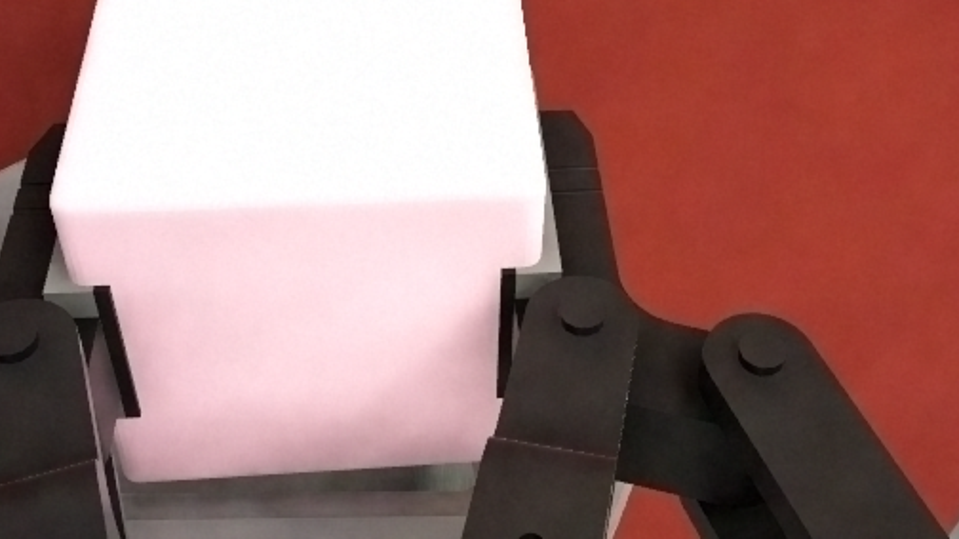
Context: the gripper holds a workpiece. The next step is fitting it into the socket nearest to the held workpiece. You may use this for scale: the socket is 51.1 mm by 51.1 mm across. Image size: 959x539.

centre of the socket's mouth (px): [278, 346]
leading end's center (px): [334, 323]
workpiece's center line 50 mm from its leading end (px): [309, 38]
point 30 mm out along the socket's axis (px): [307, 187]
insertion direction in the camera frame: [-0.26, 0.79, 0.56]
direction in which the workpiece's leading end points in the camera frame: [-0.07, 0.75, 0.66]
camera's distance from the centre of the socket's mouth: 20.3 cm
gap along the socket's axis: 10 mm
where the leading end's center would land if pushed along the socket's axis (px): [323, 371]

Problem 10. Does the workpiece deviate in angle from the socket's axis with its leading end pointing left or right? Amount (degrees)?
right, 11°

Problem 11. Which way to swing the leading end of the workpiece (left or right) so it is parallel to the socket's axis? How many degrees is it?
left, 11°

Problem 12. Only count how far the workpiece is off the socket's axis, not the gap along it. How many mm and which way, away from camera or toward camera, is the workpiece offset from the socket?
3 mm toward the camera.

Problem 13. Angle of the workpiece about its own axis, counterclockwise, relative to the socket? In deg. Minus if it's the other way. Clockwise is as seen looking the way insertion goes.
-4

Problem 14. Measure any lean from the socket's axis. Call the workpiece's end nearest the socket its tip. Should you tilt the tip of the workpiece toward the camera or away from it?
toward

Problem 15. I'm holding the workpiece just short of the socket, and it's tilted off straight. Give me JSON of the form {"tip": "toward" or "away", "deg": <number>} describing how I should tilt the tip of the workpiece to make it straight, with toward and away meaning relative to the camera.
{"tip": "toward", "deg": 6}
